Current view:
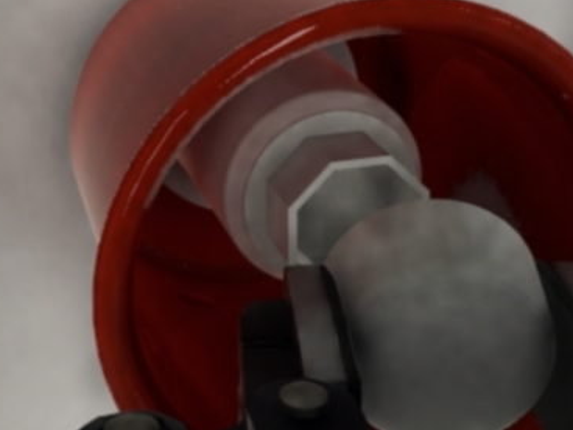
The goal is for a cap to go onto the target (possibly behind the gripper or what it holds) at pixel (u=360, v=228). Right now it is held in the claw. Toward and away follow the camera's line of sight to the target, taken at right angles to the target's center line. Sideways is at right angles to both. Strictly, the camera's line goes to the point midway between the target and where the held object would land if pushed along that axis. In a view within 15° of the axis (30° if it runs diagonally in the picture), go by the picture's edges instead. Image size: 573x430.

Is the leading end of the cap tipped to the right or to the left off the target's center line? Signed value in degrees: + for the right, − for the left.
15
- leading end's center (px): (426, 296)
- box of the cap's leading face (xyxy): [315, 199, 537, 385]
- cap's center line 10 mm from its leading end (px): (439, 338)
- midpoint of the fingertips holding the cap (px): (423, 326)
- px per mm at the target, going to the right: 6.1
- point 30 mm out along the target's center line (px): (440, 317)
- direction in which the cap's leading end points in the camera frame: [0.02, -0.39, 0.92]
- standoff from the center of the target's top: 24.3 mm
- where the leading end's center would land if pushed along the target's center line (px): (363, 226)
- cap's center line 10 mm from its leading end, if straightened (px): (457, 330)
